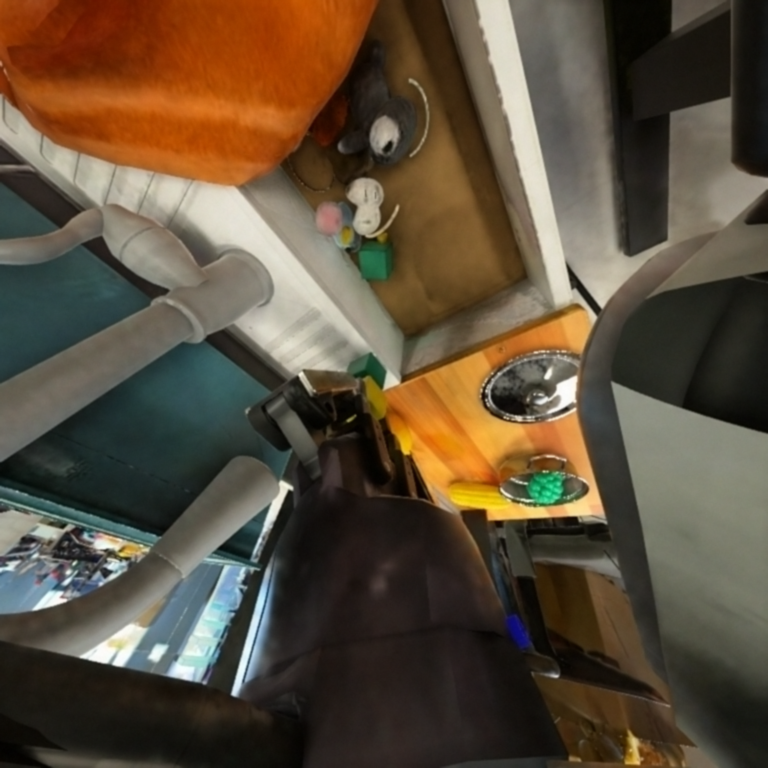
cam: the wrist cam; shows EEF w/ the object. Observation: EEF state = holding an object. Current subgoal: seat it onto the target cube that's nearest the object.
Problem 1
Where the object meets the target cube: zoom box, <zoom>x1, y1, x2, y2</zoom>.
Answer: <zoom>310, 330, 410, 430</zoom>
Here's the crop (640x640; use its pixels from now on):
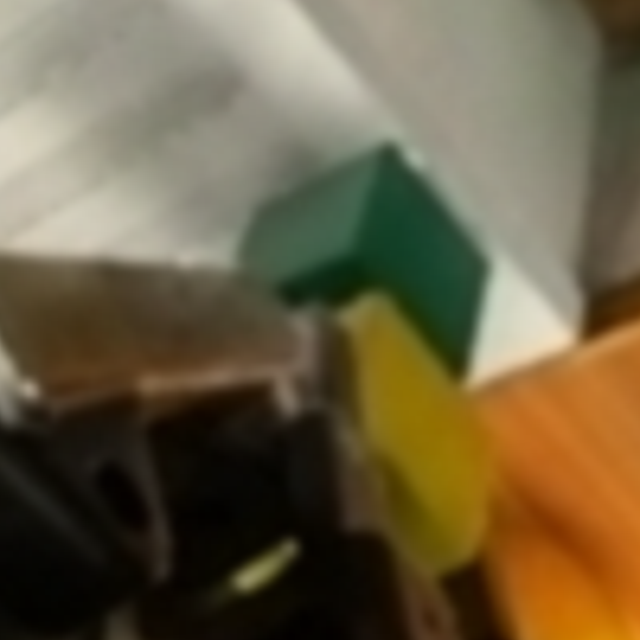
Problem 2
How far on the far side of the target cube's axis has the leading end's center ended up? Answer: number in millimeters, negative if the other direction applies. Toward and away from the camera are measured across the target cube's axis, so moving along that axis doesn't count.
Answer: -3
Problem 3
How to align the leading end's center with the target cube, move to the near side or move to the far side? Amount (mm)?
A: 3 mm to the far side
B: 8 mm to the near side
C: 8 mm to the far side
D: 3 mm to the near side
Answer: A
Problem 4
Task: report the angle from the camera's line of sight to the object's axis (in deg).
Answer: 35°
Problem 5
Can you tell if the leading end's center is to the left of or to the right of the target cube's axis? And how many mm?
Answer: Right, 5 mm
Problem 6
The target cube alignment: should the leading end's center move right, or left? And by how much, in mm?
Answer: Left, 5 mm
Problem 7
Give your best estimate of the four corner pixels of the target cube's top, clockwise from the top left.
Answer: (199, 323), (353, 254), (471, 391), (320, 448)
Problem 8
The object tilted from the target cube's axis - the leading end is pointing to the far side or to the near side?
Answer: Far side
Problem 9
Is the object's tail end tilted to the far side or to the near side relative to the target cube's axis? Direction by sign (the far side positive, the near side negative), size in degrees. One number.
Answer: -13
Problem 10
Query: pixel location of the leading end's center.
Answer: (356, 407)
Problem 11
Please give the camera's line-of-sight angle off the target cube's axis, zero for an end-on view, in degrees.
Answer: 46°
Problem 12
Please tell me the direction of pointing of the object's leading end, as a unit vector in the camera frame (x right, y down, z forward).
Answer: [0.08, -0.52, 0.85]
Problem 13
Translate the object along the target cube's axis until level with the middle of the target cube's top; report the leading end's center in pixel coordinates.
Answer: (372, 355)
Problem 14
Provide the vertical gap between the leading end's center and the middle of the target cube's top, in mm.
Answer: 11 mm
